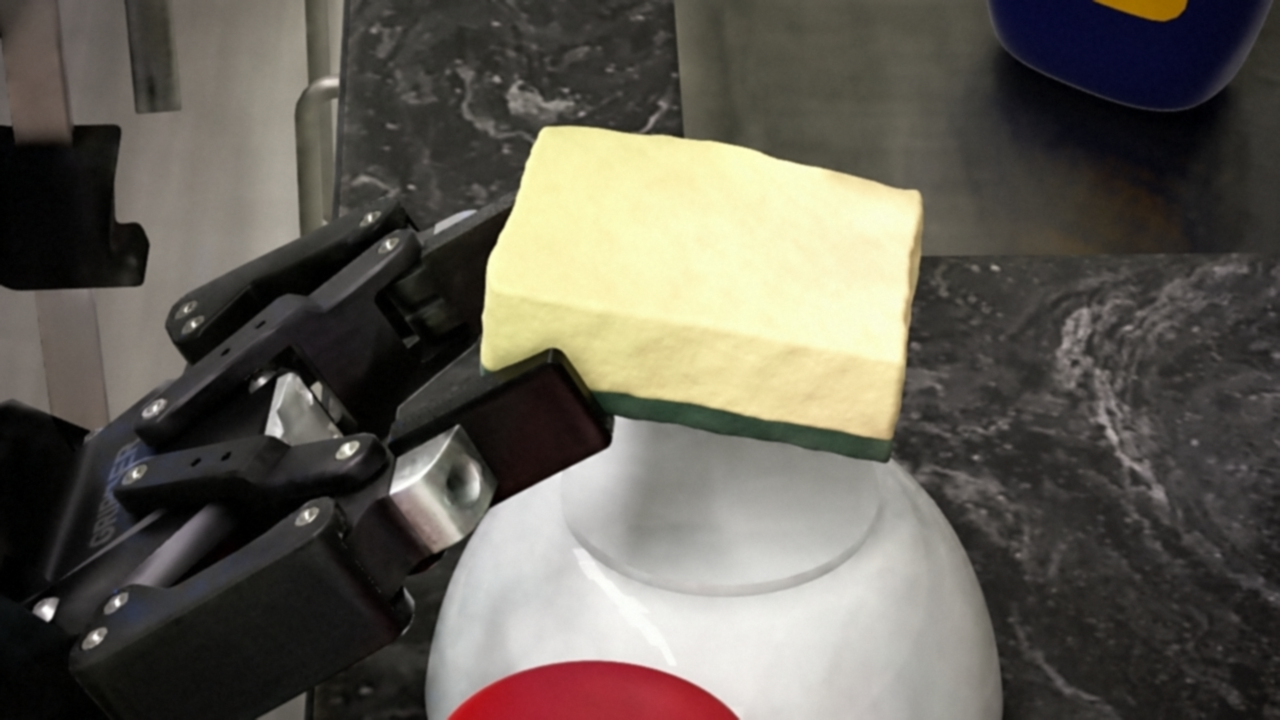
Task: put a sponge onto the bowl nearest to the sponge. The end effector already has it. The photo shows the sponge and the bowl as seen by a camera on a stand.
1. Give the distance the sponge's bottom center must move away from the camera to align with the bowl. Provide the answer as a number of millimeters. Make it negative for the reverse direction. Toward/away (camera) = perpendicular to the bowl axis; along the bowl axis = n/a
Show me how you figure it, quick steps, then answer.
Bottom at (701, 336), bowl at (719, 486)
Gap along the axis ≈ 38.1 mm
Pushed straight on, it lands at (697, 493)
Its miss has a component of 7.8 px closer to the camera
Scale that way ≈ 3.07 px/mm
Offset = 7.8 / 3.07 = 2.5 mm
Answer: 2.5
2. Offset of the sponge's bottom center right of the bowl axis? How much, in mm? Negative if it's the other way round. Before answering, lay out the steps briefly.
Bottom at (701, 336), bowl at (719, 486)
Gap along the axis ≈ 38.1 mm
Pushed straight on, it lands at (697, 493)
Its miss has a component of 22.2 px left
Scale that way ≈ 5.04 px/mm
Offset = 22.2 / 5.04 = 4.4 mm
Answer: -4.4
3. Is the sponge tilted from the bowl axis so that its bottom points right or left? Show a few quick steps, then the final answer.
Bottom at (701, 336)
20 mm back along its center line: (715, 247)
If it were straight, that would be at (703, 250)
The difference has a component of 12.2 px right
At about 5.26 px/mm, that's 12.2 / 5.26 = 2.3 mm
Its rear end leans asin(2.3 / 20) = 7° that way, so its bottom points left
Answer: Left
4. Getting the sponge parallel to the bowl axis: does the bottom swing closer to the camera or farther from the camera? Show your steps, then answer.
If it were straight, the sponge would be seen about 55° from end-on
It's seen about 59° from end-on
Its rear end leans 59 - 55 = 4° farther from the camera, so its bottom points closer to the camera
Answer: Farther
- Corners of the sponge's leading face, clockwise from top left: (528, 211), (913, 279), (887, 471), (471, 397)
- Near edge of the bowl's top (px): (717, 587)
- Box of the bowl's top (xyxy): [561, 393, 877, 584]
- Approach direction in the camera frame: [-0.01, 0.81, 0.58]
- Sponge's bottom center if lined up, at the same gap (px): (724, 329)
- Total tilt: 8°
